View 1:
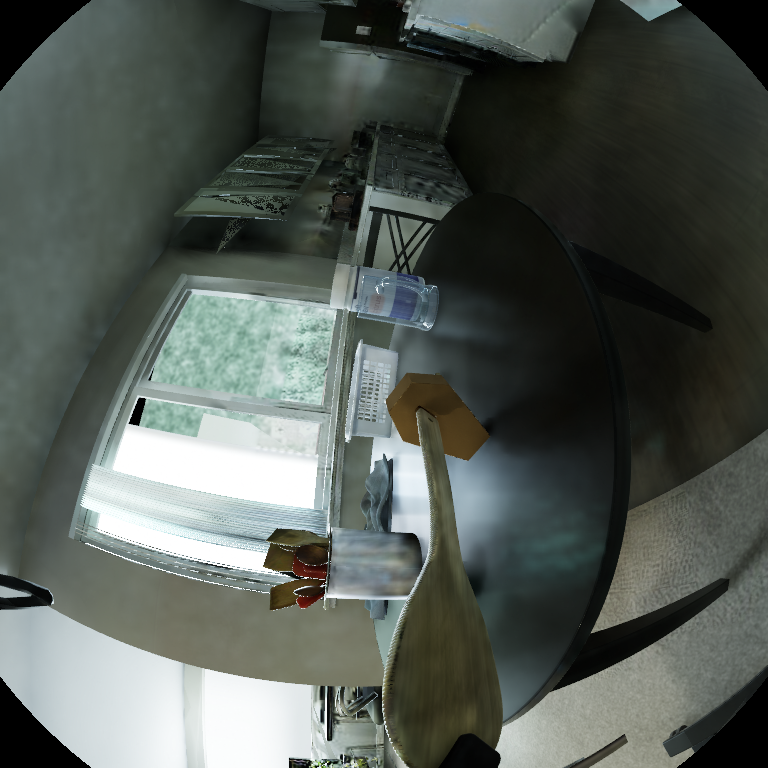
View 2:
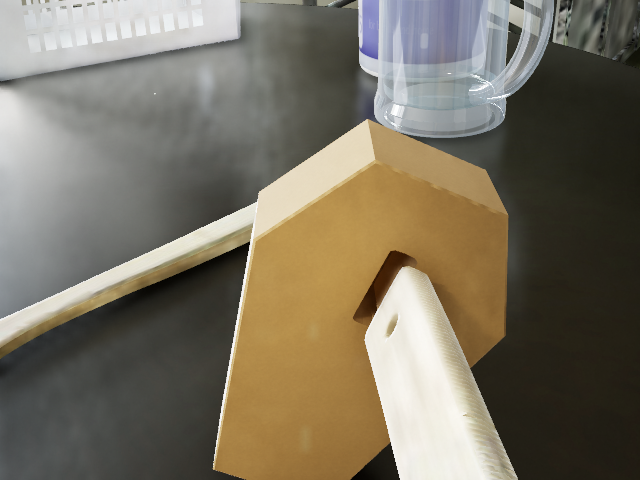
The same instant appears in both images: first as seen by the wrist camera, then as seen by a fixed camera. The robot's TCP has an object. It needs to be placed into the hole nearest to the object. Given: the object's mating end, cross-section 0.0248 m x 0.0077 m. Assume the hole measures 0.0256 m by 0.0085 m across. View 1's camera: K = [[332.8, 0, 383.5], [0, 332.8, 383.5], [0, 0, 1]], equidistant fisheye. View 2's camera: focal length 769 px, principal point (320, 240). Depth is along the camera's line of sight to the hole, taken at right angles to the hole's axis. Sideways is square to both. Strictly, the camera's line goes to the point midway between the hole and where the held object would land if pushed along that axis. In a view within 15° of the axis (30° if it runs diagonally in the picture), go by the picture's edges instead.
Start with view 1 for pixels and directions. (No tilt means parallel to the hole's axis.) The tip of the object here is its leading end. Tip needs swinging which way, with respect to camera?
Toward the camera.
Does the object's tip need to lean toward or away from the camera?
It needs to lean toward the camera.
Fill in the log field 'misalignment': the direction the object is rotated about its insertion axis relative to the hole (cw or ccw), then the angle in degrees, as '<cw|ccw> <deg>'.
cw 2
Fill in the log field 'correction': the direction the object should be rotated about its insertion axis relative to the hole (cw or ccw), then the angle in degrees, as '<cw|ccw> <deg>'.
ccw 2
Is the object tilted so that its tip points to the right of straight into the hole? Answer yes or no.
yes
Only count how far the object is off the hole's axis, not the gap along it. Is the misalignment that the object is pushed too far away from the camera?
No
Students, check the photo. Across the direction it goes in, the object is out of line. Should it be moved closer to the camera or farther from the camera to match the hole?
Farther
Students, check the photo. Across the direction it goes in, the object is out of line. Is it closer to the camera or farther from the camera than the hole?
Closer
